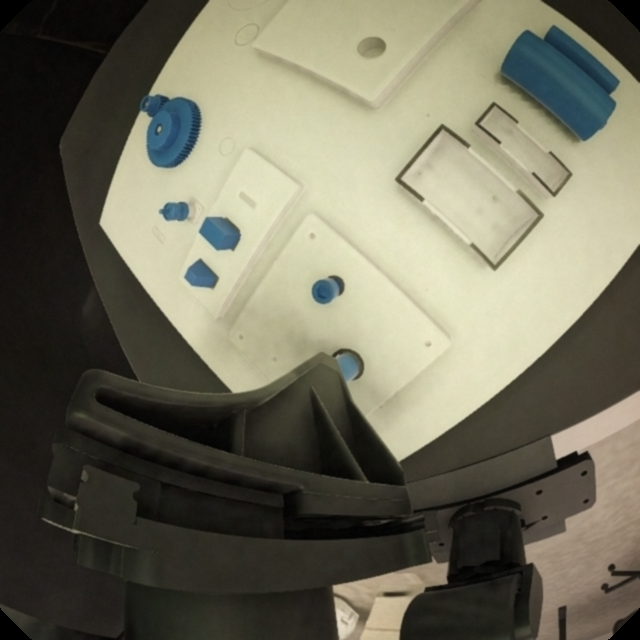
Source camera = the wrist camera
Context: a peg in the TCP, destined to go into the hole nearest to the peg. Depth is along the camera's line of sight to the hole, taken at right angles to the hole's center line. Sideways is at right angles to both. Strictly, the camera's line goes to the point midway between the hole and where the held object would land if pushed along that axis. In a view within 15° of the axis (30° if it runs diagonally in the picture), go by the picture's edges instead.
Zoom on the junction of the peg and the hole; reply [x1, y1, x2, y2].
[320, 330, 420, 430]
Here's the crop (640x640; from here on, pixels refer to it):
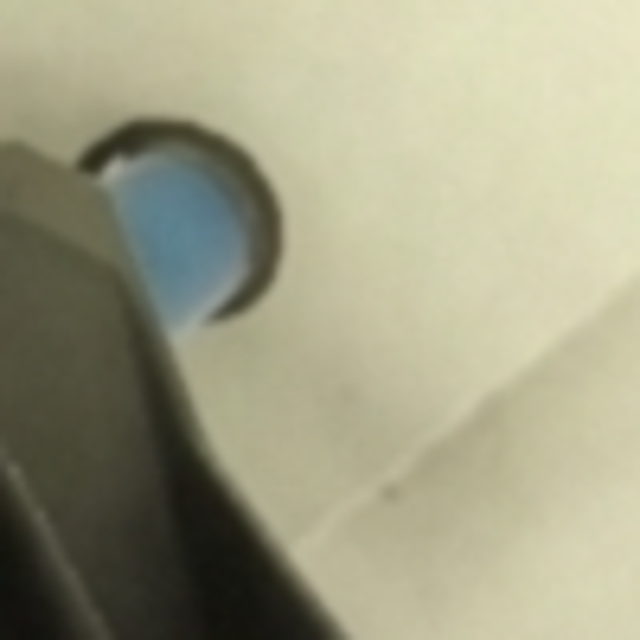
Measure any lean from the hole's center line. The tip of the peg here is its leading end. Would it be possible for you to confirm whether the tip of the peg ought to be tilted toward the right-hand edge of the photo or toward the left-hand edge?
It ought to be tilted toward the left-hand edge.
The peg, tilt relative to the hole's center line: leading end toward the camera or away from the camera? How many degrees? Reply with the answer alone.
4 degrees away
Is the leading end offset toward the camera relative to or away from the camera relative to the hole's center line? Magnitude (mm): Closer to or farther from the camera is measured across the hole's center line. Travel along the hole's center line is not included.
2 mm toward
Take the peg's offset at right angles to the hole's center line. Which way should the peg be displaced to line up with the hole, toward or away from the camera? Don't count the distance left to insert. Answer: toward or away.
away
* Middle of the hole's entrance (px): (174,224)
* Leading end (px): (171,235)
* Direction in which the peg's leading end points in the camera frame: [0.47, -0.13, 0.87]
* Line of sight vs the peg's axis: 28 degrees
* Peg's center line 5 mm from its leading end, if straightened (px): (154,258)
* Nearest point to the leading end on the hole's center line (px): (157,246)
